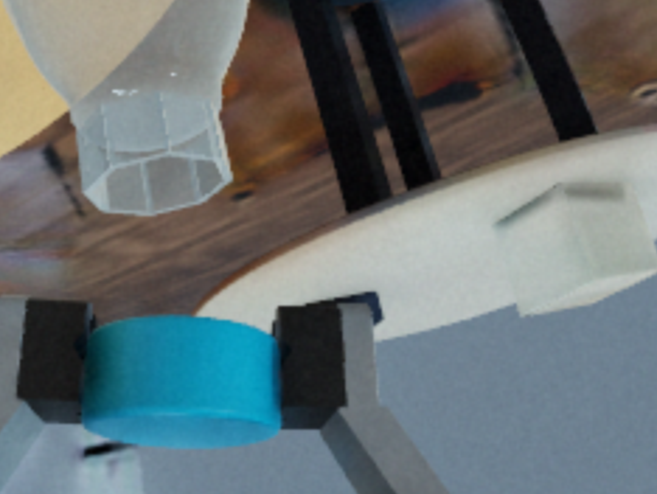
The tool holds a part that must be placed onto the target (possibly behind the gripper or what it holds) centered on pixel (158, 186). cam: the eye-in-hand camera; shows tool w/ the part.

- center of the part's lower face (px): (183, 343)
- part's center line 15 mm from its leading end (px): (180, 434)
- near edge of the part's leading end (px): (179, 312)
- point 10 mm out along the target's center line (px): (168, 241)
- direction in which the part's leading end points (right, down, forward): [0.01, -0.83, 0.56]
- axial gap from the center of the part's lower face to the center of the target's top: 26.3 mm
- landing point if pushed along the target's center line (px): (158, 196)
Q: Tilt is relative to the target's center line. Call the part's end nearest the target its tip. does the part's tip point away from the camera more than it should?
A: yes
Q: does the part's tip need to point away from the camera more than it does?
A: no
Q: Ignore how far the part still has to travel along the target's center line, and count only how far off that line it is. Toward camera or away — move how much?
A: 4.1 mm toward the camera.
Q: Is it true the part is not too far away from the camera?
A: No
